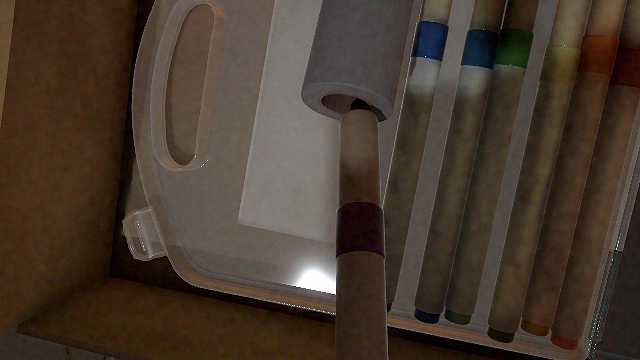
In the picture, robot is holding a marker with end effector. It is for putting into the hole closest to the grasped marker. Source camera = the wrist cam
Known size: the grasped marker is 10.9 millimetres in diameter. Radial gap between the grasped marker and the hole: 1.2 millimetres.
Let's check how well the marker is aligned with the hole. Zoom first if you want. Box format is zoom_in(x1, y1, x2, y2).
zoom_in(240, 20, 460, 240)
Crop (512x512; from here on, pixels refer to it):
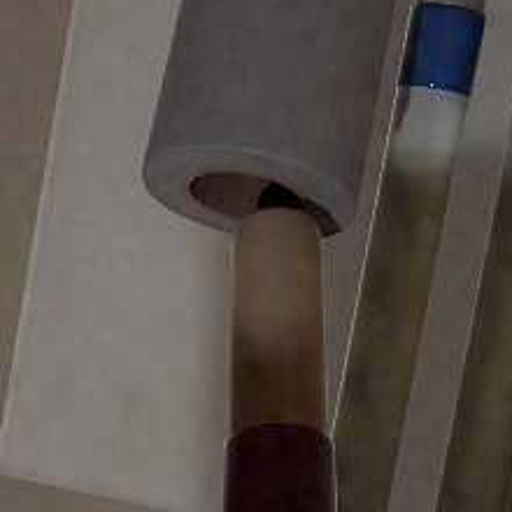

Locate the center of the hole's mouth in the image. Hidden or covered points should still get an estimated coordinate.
[246, 198]

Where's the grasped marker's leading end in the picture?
[276, 230]

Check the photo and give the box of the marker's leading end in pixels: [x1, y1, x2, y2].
[231, 203, 321, 256]

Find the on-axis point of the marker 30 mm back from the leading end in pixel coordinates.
[279, 481]

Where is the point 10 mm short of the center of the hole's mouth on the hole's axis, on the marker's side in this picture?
[229, 281]

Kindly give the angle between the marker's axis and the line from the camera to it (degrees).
54 degrees

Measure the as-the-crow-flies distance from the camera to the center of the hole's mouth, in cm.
14.1 cm

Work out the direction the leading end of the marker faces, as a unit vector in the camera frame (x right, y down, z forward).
[0.03, -0.87, 0.50]

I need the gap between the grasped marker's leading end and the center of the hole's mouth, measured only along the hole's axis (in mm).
4.0 mm

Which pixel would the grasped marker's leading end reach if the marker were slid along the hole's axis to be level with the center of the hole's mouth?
[283, 197]

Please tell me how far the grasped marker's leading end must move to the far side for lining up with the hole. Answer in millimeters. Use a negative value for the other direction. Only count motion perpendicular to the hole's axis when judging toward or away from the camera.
2.5

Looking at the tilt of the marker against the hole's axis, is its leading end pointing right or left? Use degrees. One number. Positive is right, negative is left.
-10

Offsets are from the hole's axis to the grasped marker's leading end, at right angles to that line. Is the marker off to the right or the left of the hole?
It's off to the right.

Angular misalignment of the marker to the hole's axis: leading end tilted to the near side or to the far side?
far side

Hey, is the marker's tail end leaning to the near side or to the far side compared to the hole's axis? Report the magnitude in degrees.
near side, 16 degrees
